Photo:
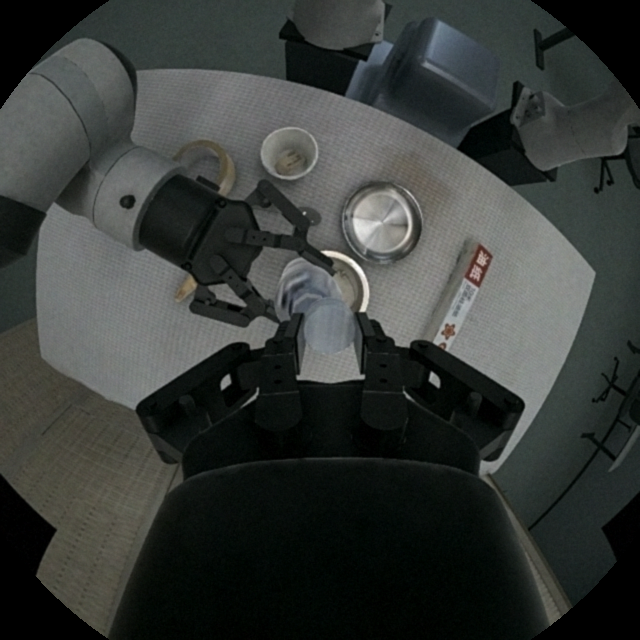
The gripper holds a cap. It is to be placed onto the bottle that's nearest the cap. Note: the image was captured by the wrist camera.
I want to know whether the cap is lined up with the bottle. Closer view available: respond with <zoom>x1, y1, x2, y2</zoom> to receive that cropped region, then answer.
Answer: <zoom>270, 240, 390, 360</zoom>
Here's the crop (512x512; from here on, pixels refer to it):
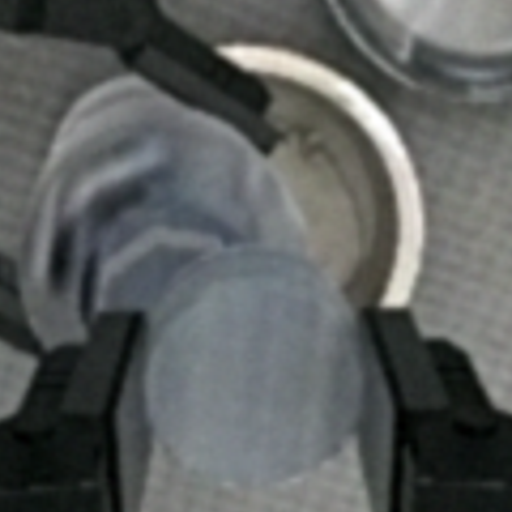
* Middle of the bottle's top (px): [177, 322]
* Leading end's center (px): [252, 346]
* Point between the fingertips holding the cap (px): [253, 389]
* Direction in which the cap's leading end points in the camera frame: [0.02, -0.36, 0.93]
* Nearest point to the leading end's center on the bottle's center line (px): [181, 343]
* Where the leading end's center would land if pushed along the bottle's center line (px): [243, 324]
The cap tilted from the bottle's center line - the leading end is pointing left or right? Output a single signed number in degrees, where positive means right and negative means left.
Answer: 7
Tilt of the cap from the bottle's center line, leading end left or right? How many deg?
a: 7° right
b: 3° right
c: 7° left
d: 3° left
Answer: a
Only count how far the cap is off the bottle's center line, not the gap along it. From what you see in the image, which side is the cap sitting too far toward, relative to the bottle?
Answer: The right
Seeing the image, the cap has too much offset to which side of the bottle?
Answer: The right
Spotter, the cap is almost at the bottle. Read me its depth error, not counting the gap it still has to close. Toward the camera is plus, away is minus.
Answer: -3.7 mm
